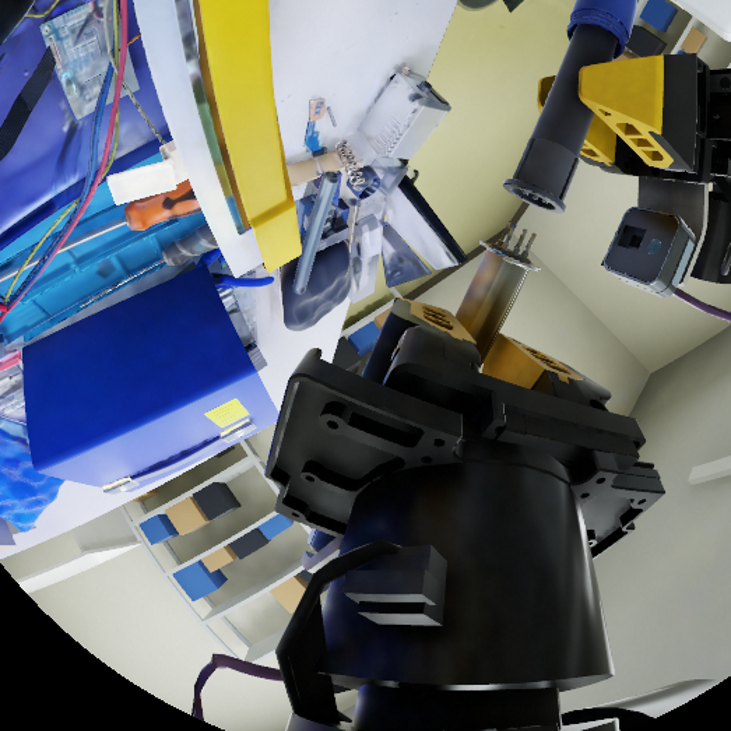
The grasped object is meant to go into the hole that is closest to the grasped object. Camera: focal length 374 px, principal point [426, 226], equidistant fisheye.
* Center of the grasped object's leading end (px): [523, 227]
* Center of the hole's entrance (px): [533, 199]
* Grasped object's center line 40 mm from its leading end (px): [483, 311]
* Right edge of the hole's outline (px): [555, 209]
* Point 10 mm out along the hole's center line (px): [524, 219]
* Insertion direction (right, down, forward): [0.43, -0.90, -0.01]
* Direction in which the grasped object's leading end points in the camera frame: [0.41, -0.91, -0.09]
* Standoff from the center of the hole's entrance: 13.8 mm
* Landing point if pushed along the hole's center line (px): [536, 198]
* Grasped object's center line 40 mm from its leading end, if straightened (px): [482, 312]
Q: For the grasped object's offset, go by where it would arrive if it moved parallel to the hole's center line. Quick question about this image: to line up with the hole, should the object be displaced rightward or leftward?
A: It should be displaced leftward.
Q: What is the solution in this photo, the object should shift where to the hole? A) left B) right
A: A
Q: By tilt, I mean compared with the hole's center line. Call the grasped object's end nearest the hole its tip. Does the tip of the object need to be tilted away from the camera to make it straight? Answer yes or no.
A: yes
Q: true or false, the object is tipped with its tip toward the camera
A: true
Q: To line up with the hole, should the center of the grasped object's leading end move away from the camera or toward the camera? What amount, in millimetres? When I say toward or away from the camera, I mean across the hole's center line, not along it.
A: Hard to tell from this view: somewhere between 1.0 mm toward and 13.0 mm away. I'd look again from closer, or from another side.
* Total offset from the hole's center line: 4.8 mm
